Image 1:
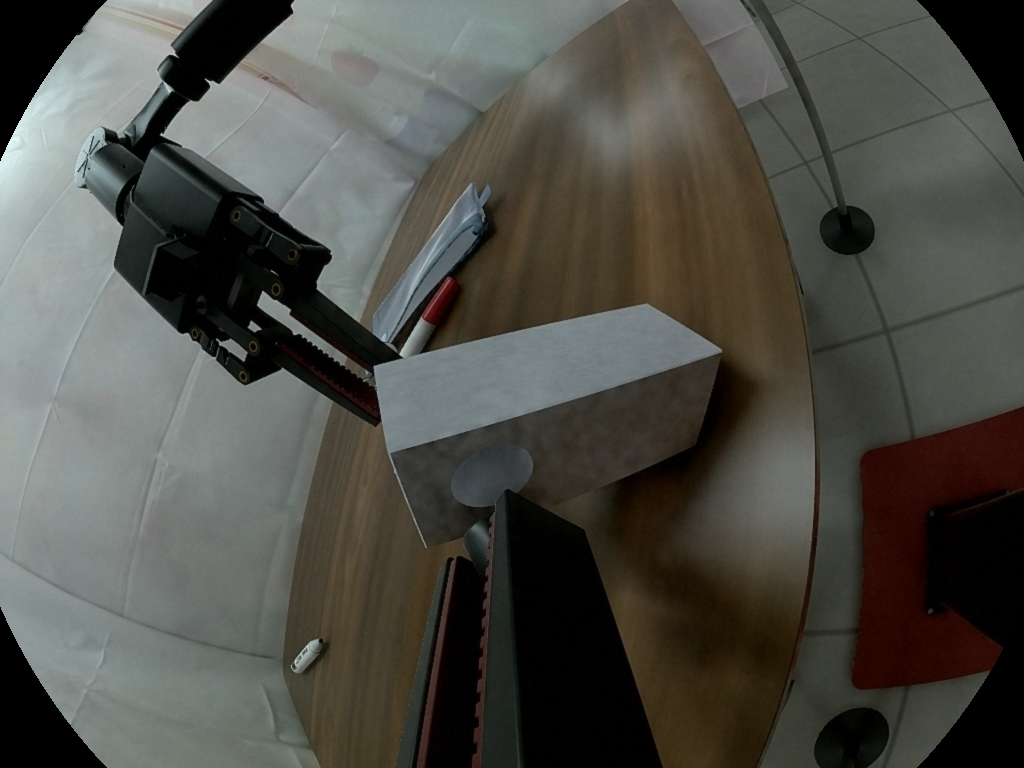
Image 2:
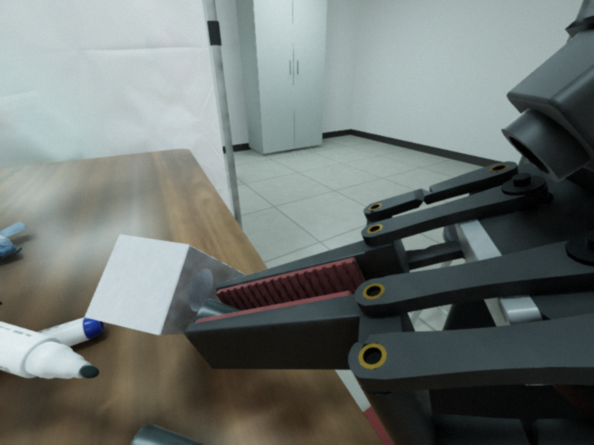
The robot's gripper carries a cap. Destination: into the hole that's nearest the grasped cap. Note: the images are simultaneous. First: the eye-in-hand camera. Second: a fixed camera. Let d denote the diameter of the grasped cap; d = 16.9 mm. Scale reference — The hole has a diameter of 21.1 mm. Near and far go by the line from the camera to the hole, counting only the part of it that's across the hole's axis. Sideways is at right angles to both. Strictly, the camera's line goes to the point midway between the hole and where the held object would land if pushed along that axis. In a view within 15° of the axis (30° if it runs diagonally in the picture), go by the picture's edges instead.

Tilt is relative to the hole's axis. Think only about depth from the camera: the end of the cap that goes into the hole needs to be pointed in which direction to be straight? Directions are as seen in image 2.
Away from the camera
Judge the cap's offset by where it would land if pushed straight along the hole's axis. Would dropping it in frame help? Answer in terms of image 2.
No
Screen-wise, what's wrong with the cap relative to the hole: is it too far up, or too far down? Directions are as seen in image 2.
It's too far down on the screen.
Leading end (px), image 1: (492, 529)
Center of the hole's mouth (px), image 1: (493, 477)
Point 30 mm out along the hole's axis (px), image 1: (545, 579)
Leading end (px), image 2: (202, 316)
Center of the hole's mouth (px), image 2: (201, 289)
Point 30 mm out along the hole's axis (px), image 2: (258, 300)
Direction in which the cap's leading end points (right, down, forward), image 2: [-0.96, -0.26, 0.14]
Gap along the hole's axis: 6.3 mm
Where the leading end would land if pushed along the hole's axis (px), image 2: (190, 314)
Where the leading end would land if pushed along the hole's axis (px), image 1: (484, 511)
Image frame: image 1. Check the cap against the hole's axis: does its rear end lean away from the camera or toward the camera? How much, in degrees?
Away, 7°
